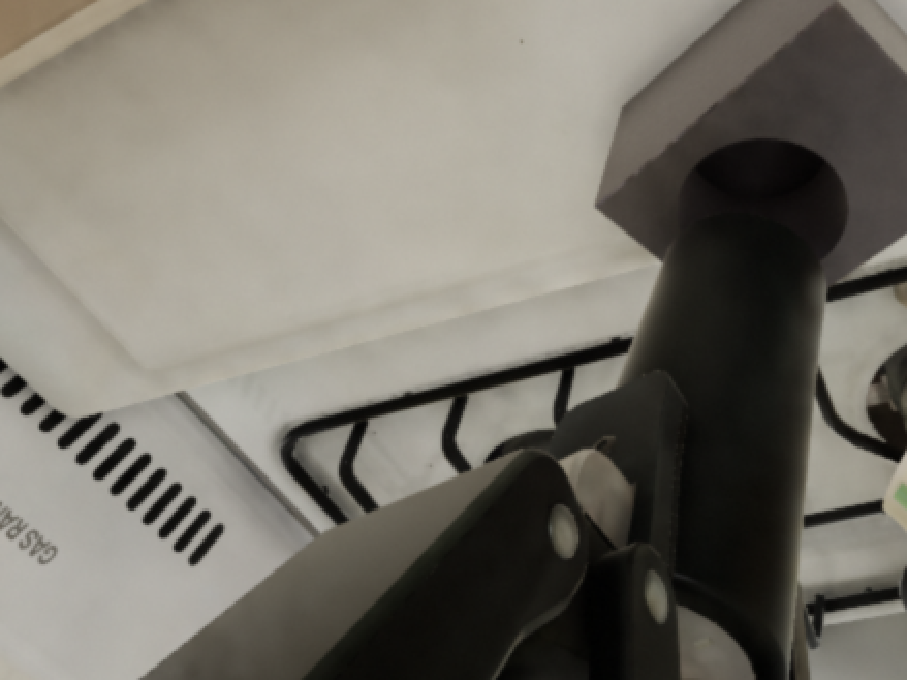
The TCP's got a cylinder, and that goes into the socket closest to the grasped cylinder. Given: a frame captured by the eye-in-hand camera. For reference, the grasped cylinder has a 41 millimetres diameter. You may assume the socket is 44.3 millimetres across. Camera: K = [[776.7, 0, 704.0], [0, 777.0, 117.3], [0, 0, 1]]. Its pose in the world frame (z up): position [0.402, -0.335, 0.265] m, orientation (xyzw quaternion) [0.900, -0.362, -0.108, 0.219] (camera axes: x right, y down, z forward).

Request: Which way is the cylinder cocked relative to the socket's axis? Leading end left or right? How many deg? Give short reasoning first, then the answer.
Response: Leading end at x=743, y=282
50 mm back along its center line: x=704, y=437
If it were straight, that would be at x=745, y=454
The difference has a component of 40.0 px left
At about 5.23 px/mm, that's 40.0 / 5.23 = 7.6 mm
Its back end leans asin(7.6 / 50) = 9° that way, so its leading end points right
=> 9° right
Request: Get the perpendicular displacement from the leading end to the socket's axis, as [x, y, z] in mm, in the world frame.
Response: [10.8, 4.3, 0.0]
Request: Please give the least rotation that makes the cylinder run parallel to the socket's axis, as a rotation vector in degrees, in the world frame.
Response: [9, 4, 0]
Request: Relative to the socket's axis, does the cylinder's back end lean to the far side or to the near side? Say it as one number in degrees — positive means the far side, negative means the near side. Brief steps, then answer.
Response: Leading end at x=743, y=282
50 mm back along its center line: x=704, y=437
If it were straight, that would be at x=745, y=454
The difference has a component of 14.5 px to the near side
At about 3.58 px/mm, that's 14.5 / 3.58 = 4.1 mm
Its back end leans asin(4.1 / 50) = 5° that way, so its leading end points to the far side
=> -5
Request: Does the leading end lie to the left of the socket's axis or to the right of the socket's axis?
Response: left
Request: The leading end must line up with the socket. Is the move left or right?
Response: right
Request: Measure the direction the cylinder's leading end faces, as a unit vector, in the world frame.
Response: [0.06, -0.16, -0.98]
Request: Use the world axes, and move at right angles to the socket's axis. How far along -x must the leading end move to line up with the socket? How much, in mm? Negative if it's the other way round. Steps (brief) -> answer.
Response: Move right ≈ 5.2 mm, along [0.75, -0.66, 0.00]
Move to the far side ≈ -10.3 mm, along [-0.66, -0.75, 0.00]
x: 5.2 × 0.75 + -10.3 × -0.66 = 10.7 mm
=> -10.7
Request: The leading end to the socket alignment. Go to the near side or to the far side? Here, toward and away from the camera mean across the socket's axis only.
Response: near side
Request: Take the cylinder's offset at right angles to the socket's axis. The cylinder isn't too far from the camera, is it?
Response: Yes, it is.
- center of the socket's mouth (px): x=762, y=212
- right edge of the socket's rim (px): x=848, y=210
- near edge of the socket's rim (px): x=760, y=138
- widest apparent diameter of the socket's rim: 171 px
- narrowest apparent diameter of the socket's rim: 140 px
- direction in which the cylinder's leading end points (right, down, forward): [0.19, -0.40, 0.90]
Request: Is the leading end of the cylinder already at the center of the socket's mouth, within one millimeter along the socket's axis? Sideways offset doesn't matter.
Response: no
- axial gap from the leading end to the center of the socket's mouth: 15.0 mm
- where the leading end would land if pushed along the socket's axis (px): x=743, y=245
